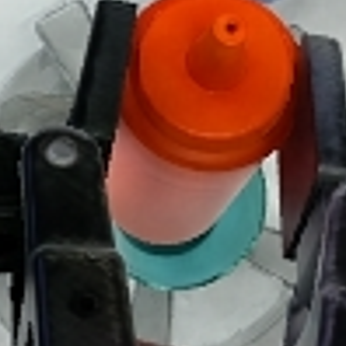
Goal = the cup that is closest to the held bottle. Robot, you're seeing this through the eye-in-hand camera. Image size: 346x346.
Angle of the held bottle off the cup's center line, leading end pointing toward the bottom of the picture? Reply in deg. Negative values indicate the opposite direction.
10
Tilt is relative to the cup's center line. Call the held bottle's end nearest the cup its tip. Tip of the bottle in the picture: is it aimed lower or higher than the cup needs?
lower
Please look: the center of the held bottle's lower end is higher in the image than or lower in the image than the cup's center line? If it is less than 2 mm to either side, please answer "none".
higher
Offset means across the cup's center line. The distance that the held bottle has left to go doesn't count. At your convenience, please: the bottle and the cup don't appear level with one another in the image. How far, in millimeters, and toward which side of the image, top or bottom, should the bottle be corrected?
Toward the bottom, 4.8 mm
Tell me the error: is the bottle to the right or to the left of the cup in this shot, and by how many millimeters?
To the left, 3.3 millimeters
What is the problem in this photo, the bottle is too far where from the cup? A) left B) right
A
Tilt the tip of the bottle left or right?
Right
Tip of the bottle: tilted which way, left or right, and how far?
4° to the left
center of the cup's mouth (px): (174, 196)
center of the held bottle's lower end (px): (163, 177)
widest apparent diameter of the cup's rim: 178 px
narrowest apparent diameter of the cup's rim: 174 px
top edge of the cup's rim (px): (174, 109)
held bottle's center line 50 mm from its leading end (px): (186, 127)
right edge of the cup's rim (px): (263, 196)
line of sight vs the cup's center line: 3 degrees
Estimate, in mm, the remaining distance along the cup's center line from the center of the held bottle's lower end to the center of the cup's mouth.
Can't tell exactly when looking along the axis: roughly 0 to 25 mm. A look from the side would settle it.
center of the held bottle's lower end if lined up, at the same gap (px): (176, 195)
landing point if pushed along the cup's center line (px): (162, 178)
